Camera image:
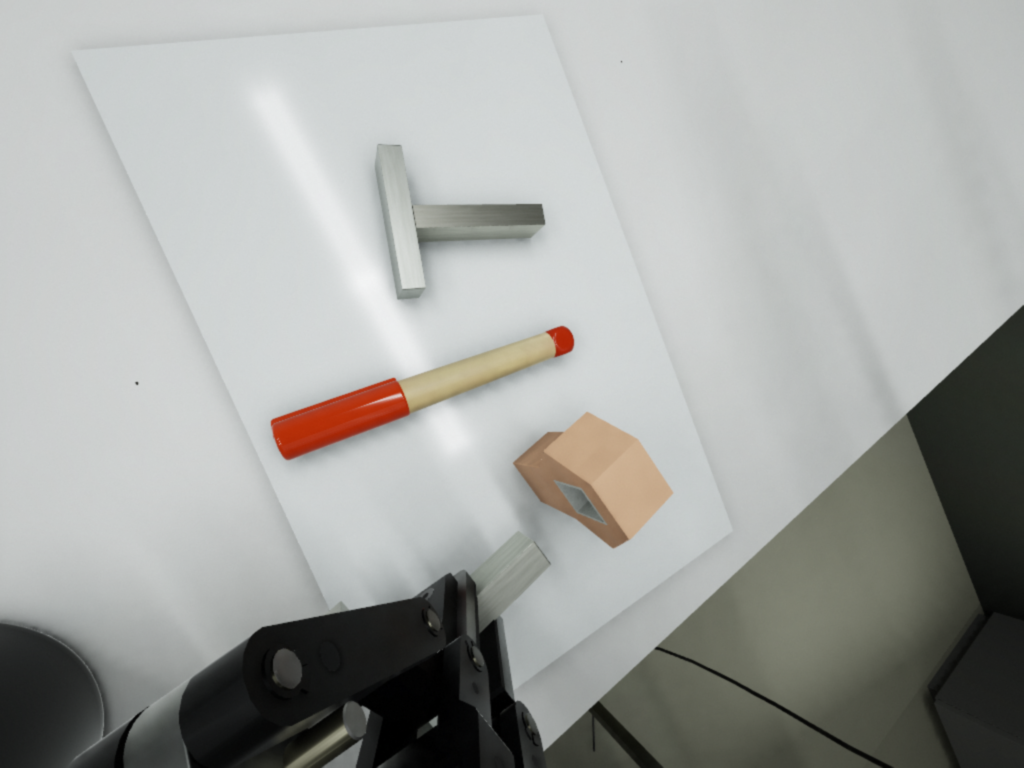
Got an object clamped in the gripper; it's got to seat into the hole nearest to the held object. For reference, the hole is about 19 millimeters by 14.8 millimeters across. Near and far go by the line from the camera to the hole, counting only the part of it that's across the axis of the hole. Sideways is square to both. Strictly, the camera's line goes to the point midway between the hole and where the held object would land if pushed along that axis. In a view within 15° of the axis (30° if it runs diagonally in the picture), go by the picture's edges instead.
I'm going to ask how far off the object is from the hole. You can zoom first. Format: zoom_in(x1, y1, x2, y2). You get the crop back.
zoom_in(420, 430, 640, 650)
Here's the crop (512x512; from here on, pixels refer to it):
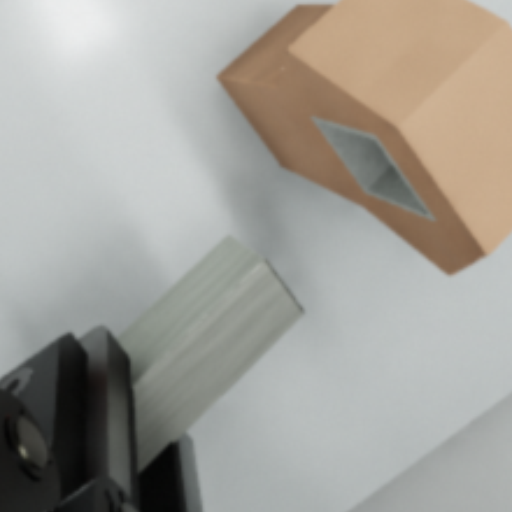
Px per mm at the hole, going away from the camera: 1.7
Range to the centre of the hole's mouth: 17.2 cm
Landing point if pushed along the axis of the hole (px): (366, 173)
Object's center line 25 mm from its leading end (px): (143, 389)
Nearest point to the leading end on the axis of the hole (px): (267, 266)
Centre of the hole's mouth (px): (370, 166)
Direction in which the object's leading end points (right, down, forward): [0.75, -0.58, 0.32]
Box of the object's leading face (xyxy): [228, 233, 306, 312]
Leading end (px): (266, 271)
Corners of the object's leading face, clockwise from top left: (228, 233), (266, 258), (306, 312), (265, 283)
